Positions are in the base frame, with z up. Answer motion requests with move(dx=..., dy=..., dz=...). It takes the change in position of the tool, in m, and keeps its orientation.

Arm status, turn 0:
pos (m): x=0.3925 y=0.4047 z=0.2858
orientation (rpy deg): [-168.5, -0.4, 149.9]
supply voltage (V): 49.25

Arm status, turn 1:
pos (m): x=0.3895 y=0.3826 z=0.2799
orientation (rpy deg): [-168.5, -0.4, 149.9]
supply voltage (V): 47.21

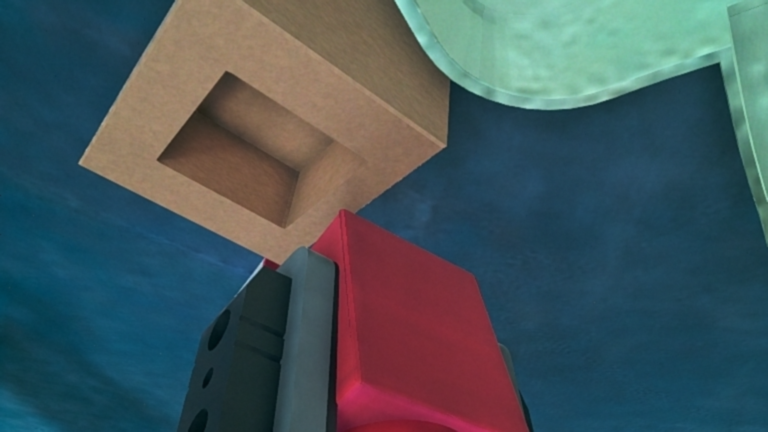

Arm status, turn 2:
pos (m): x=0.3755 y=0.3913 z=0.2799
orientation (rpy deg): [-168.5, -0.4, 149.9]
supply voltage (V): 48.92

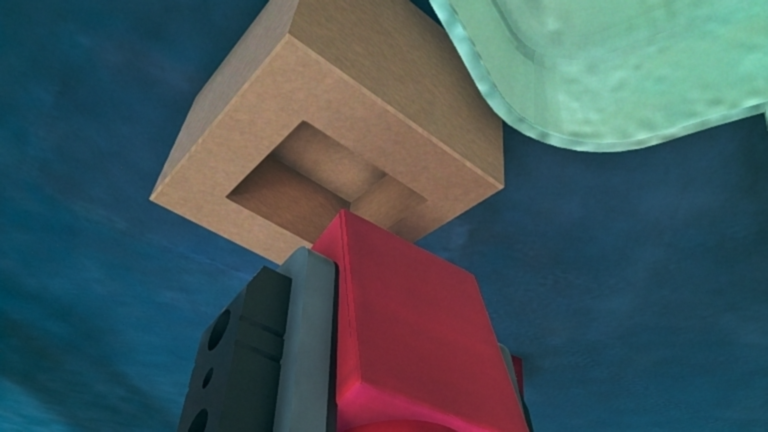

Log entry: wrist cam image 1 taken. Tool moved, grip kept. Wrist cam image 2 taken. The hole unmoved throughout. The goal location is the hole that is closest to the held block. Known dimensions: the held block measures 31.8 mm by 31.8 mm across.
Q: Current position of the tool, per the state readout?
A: x=0.3755 y=0.3913 z=0.2799

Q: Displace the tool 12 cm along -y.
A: move(dx=0.0000, dy=-0.1200, dz=0.0000)

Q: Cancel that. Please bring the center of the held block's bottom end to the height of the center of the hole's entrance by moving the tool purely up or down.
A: move(dx=0.0000, dy=0.0000, dz=-0.0226)
